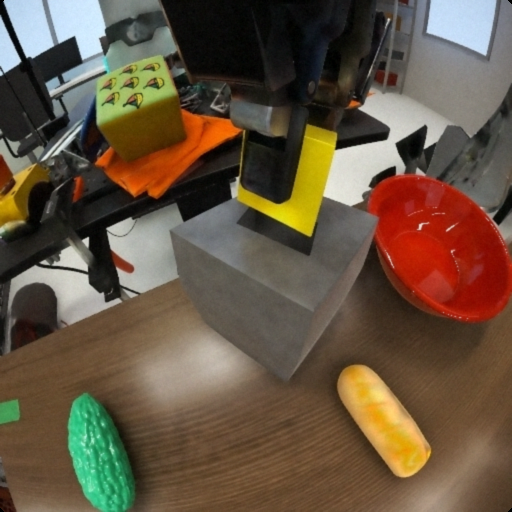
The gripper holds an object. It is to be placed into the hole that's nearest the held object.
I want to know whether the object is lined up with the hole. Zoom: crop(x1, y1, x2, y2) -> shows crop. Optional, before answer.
crop(210, 160, 350, 300)
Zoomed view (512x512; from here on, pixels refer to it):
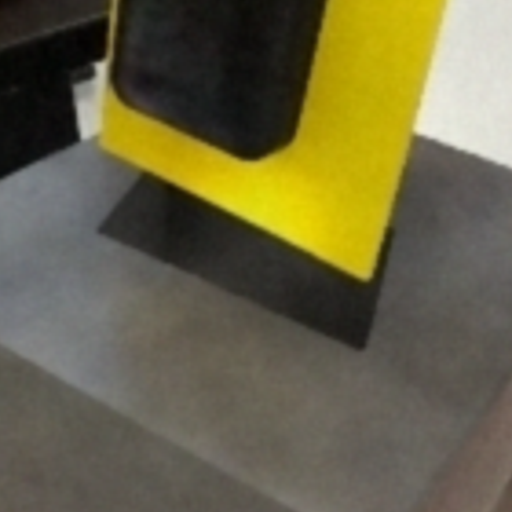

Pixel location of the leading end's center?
(253, 158)

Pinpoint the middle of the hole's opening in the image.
(250, 229)

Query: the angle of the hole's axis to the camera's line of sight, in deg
60 degrees

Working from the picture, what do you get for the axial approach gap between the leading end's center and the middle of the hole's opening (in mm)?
10.5 mm

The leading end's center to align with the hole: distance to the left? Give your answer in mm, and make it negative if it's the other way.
-0.4

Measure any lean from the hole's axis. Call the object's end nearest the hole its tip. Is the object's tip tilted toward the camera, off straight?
No.
